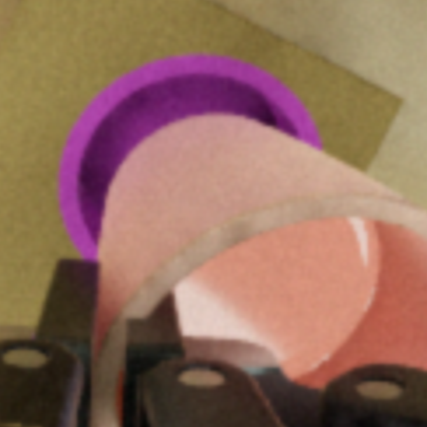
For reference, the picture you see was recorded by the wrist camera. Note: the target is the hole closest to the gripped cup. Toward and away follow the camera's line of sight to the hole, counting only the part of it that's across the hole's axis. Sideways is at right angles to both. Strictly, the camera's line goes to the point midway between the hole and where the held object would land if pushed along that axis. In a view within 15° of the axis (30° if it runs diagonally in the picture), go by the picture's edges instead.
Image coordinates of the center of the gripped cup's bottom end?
(208, 210)

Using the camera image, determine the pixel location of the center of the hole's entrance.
(195, 187)

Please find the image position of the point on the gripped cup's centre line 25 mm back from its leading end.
(236, 261)

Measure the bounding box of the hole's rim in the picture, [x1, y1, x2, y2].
[78, 74, 307, 289]

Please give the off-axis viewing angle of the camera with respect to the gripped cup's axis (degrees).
28

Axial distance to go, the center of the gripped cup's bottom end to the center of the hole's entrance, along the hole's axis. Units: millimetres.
16 mm

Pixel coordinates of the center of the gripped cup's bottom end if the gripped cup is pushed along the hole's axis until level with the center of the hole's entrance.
(197, 186)

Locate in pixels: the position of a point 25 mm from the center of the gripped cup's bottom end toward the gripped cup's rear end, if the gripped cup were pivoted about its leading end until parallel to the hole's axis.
(231, 257)

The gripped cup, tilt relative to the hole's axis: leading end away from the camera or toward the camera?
toward

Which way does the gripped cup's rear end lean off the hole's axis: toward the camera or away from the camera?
away

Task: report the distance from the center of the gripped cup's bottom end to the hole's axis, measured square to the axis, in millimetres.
1
